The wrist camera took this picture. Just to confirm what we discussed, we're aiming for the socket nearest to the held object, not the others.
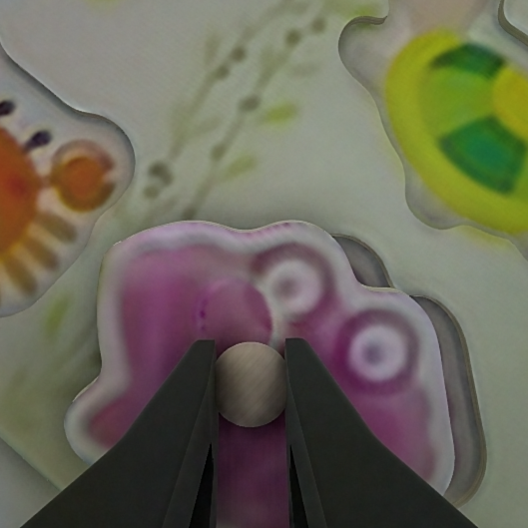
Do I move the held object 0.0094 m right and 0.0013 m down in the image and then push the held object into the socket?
No. Swing the held object's back end 13° up in the image, pivoting on its leading end. Then make that move, and guide it straight in.

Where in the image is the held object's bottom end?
(262, 382)

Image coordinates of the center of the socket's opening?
(313, 382)

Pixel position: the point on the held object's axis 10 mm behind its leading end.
(264, 403)

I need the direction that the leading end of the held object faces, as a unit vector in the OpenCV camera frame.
[-0.02, 0.00, 1.00]

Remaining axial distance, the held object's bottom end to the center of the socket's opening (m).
Can't tell exactly from nearly end-on: about 0.0010 to 0.0160 m. A look from the side would help.

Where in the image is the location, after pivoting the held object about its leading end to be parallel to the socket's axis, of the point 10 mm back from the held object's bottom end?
(264, 388)

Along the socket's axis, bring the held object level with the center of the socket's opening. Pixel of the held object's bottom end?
(261, 375)
